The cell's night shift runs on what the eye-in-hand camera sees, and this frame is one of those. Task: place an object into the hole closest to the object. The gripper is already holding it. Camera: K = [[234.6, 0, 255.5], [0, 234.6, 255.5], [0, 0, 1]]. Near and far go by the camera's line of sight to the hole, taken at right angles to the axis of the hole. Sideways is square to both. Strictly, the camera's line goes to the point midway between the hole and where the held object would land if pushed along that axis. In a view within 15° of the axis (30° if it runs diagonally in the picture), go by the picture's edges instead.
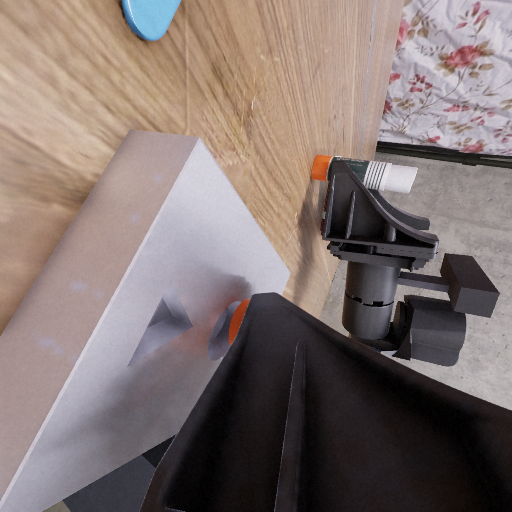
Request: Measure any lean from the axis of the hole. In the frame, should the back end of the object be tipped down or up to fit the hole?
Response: down

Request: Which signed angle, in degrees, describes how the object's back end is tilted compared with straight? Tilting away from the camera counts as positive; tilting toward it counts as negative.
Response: -12°

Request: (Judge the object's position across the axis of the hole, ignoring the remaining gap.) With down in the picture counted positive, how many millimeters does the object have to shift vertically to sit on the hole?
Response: 6 mm
